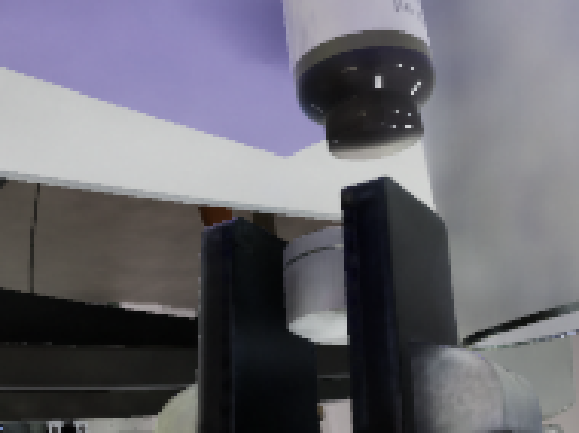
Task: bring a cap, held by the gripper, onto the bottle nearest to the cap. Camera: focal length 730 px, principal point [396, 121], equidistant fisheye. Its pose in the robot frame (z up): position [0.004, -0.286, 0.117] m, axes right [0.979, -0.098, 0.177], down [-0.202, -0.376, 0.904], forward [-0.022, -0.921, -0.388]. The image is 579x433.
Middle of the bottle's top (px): [375, 141]
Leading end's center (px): [349, 250]
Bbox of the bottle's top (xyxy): [328, 120, 423, 160]
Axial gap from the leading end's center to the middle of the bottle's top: 16 mm
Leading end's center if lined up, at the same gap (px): [392, 232]
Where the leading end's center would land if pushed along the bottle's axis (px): [335, 163]
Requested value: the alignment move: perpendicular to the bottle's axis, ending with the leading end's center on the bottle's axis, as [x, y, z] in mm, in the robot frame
[8.0, 6.3, 0.0]
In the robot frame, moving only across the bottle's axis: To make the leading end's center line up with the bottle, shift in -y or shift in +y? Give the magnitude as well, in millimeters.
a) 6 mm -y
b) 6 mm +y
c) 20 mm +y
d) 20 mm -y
b
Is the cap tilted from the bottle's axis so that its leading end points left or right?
Right
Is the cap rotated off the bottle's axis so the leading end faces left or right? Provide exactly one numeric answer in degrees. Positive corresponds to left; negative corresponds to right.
-5
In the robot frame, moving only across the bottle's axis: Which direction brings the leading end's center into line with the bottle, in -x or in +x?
+x
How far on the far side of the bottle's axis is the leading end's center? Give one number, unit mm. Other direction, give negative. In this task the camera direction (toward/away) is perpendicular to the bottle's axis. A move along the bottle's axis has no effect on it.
7
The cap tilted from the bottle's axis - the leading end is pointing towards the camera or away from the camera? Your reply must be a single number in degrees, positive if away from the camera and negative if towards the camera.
9
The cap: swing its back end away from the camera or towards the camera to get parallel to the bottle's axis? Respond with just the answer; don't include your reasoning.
Away
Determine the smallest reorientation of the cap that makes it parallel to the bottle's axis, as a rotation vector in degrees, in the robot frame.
[9, 4, 0]
